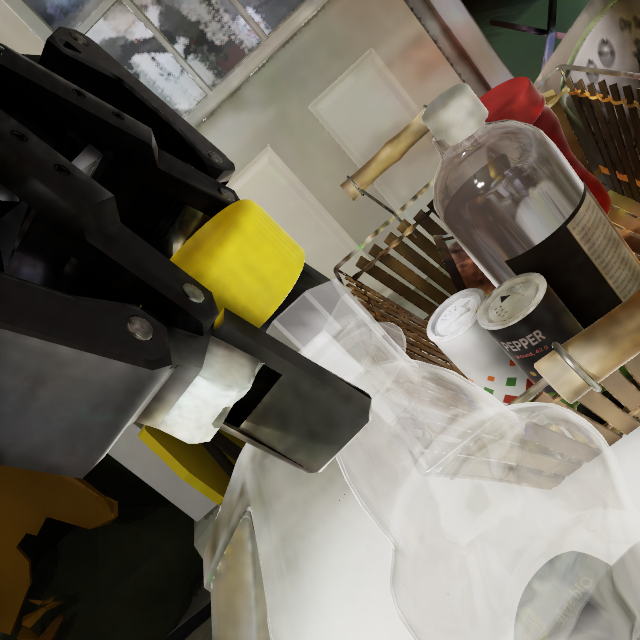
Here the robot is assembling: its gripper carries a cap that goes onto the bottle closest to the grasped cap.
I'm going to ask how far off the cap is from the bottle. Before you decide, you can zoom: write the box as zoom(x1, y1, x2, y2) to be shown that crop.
zoom(160, 220, 390, 450)
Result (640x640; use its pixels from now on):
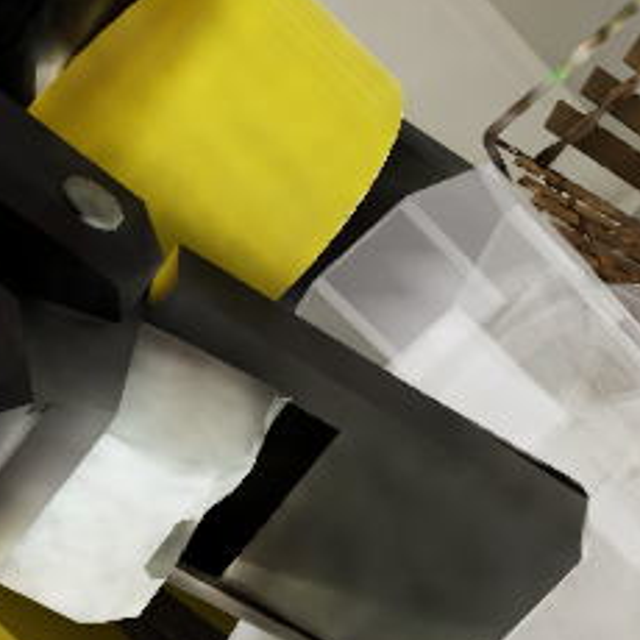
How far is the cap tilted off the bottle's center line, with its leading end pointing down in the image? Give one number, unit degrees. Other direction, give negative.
-1
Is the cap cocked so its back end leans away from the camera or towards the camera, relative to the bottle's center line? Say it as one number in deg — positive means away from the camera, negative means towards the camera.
0
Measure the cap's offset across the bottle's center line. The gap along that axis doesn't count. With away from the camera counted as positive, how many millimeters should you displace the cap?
-1 mm
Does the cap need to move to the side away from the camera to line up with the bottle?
No
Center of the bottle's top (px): (379, 293)
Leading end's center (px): (243, 236)
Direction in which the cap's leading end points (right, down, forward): [0.66, 0.65, 0.37]
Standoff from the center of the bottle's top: 11 mm
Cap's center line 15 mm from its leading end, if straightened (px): (108, 105)
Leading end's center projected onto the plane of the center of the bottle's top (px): (337, 328)
